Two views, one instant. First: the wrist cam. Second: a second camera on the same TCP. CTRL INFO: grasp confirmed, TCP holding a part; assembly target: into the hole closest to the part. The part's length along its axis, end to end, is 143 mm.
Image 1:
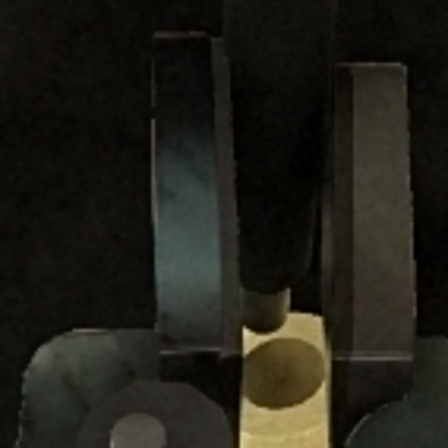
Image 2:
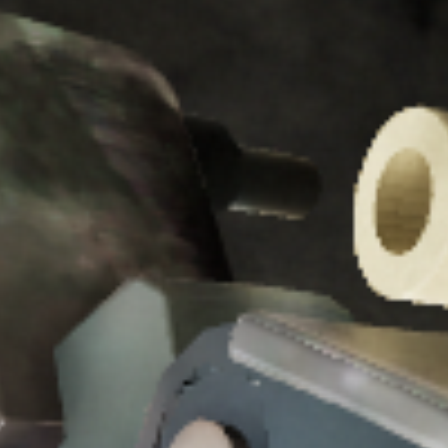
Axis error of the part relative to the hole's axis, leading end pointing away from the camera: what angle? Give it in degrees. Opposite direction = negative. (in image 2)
+17
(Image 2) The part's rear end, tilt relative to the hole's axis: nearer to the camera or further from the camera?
nearer
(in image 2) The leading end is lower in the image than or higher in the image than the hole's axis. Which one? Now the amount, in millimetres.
0 mm
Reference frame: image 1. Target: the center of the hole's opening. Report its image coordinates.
(281,372)
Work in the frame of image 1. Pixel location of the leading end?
(262,311)
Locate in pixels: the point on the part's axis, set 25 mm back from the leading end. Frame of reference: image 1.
(268,192)
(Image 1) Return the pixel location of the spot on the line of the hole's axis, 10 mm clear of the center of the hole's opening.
(266,320)
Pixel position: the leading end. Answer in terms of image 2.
(299,187)
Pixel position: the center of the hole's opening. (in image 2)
(402,201)
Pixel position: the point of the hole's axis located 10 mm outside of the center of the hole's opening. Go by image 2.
(317,186)
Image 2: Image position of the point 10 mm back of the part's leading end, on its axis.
(224,174)
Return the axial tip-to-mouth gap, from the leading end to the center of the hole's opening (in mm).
12
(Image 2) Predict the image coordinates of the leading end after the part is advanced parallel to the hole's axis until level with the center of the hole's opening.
(403,205)
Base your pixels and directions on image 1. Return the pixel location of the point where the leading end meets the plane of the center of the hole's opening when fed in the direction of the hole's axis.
(281,376)
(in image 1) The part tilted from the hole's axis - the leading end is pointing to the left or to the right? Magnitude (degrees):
9° left
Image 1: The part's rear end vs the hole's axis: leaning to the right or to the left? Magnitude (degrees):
9° right
